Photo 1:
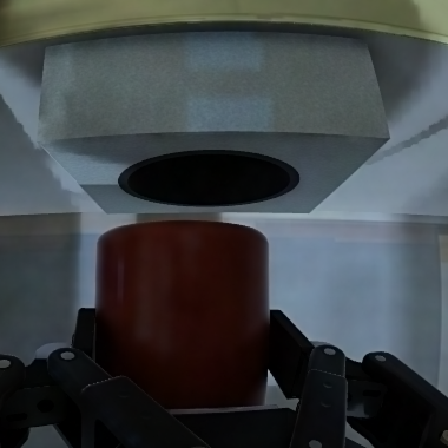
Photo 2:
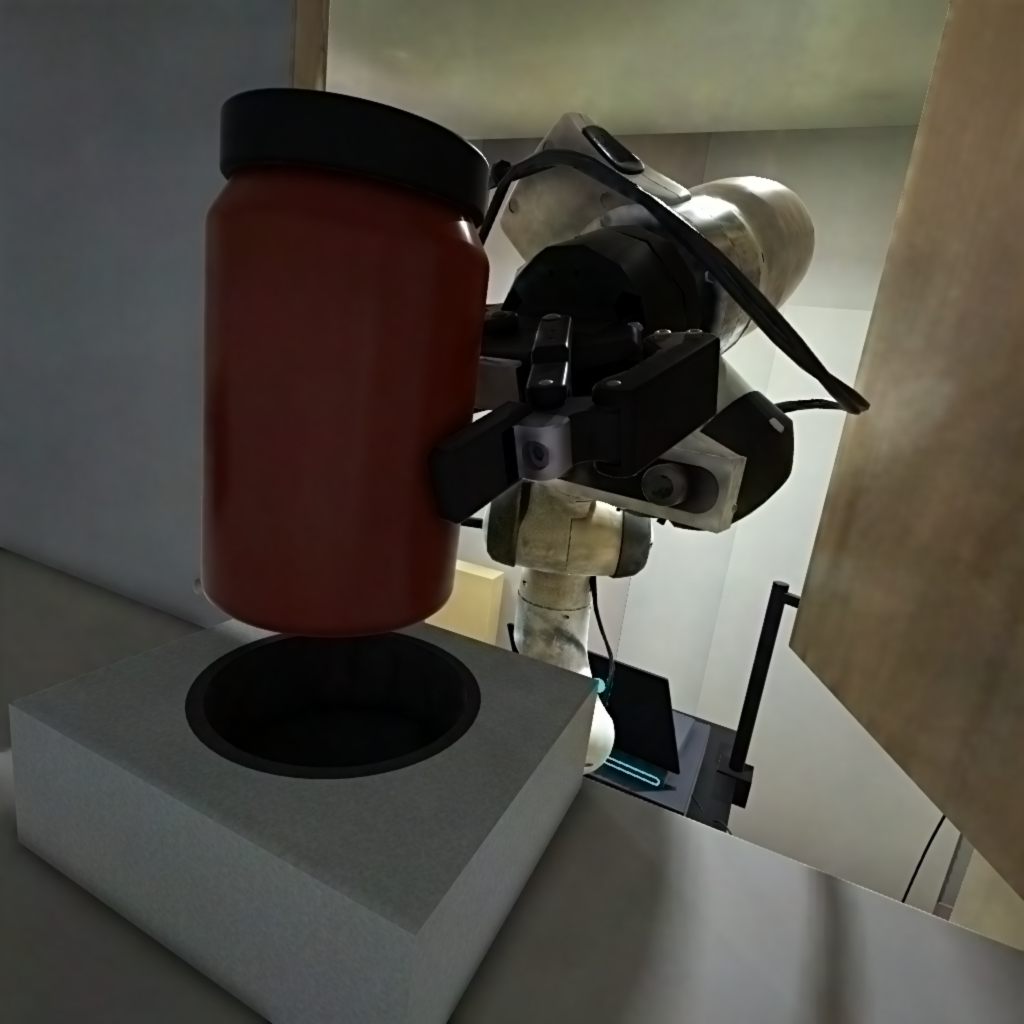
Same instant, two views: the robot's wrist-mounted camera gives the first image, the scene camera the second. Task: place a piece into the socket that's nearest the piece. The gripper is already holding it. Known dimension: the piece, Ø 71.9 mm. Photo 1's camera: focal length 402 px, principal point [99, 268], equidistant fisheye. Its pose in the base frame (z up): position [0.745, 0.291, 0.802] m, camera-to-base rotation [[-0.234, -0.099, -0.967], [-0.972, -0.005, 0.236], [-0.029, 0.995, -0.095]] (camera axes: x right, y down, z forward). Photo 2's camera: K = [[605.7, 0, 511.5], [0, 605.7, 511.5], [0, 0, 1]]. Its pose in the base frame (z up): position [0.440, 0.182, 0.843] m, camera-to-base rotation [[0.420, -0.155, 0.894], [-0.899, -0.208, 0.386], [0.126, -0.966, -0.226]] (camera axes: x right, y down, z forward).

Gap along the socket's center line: 24.9 mm
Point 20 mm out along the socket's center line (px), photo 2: [347, 623]
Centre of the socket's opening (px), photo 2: [342, 686]
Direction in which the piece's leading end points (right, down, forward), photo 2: [-0.13, 0.96, 0.23]
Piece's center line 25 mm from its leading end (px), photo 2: [338, 510]

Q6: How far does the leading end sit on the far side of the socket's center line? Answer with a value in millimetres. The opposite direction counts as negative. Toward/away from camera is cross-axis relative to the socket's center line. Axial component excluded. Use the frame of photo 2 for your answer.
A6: 13.6

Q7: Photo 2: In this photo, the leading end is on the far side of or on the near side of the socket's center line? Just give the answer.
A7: Far side
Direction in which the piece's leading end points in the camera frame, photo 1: [0.02, -1.00, 0.09]
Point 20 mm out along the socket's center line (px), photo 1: [210, 228]
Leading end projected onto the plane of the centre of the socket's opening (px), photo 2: [328, 664]
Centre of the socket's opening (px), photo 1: [209, 184]
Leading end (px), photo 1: [182, 235]
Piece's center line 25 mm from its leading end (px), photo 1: [182, 296]
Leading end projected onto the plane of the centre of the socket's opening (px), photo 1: [181, 179]
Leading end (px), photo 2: [333, 589]
